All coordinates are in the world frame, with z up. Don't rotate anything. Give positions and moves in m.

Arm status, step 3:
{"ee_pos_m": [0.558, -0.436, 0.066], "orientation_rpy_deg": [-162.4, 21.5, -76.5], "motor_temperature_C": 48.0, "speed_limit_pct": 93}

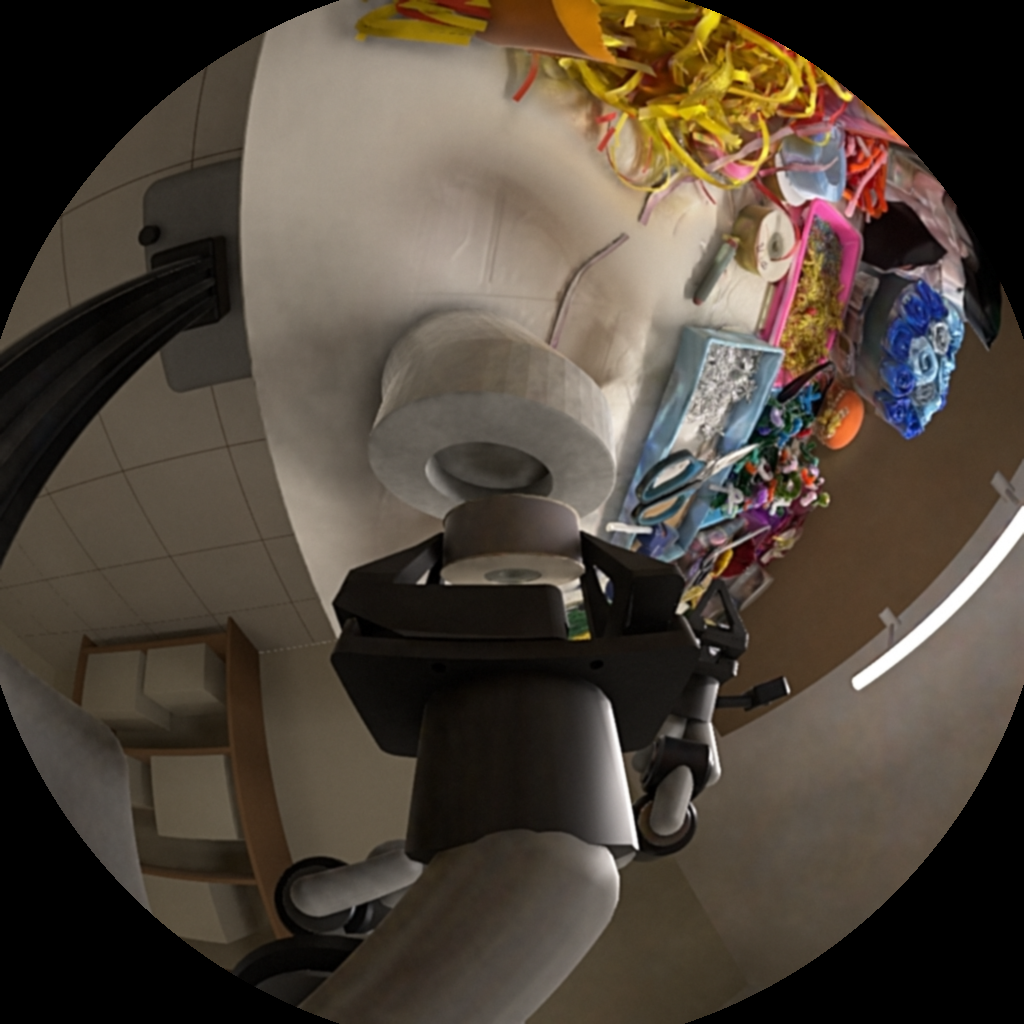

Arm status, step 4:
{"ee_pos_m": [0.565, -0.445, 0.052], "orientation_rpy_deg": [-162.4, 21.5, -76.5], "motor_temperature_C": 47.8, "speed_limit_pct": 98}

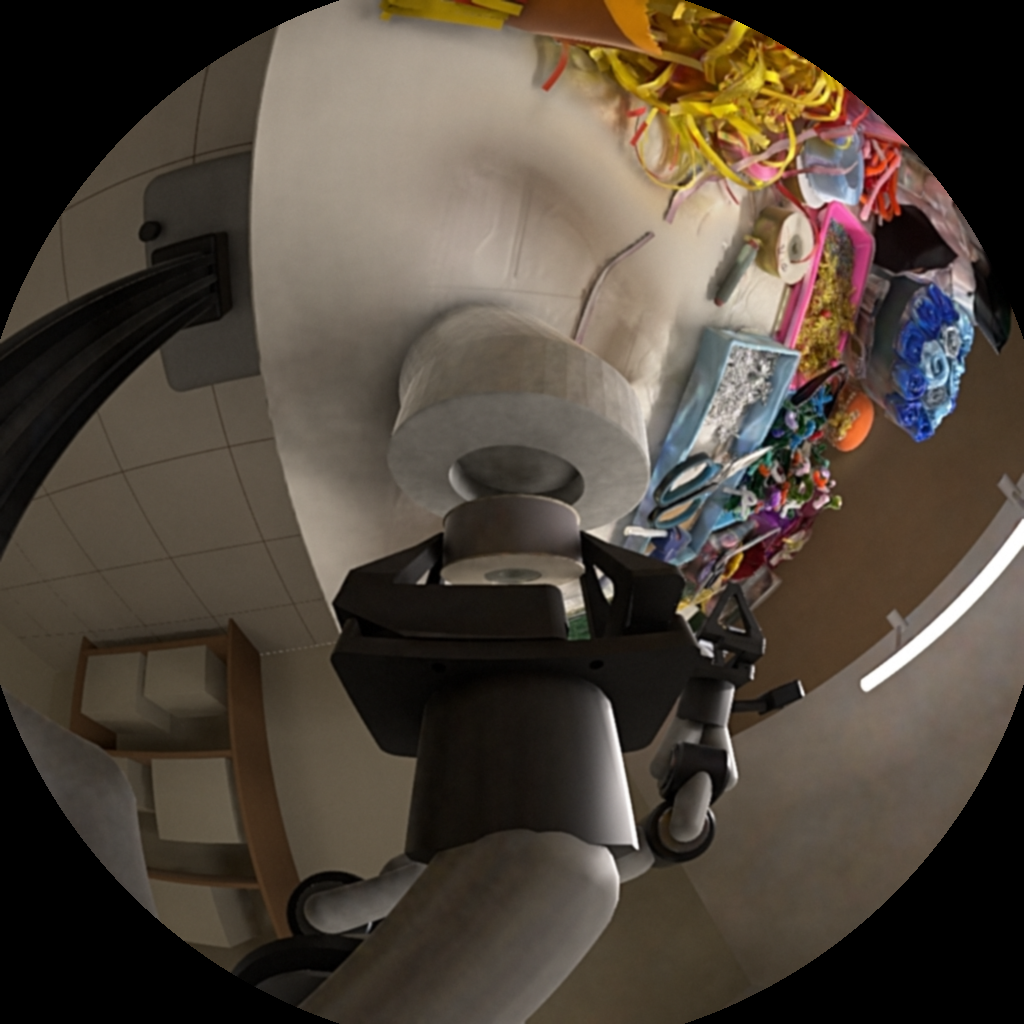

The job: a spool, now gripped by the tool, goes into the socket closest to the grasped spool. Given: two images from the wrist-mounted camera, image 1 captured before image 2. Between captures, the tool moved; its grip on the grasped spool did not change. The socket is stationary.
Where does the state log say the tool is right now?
[0.565, -0.445, 0.052]
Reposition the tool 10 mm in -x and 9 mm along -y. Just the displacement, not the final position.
[-0.010, -0.009, 0.000]
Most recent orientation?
[-162.4, 21.5, -76.5]
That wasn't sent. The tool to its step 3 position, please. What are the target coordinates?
[0.558, -0.436, 0.066]
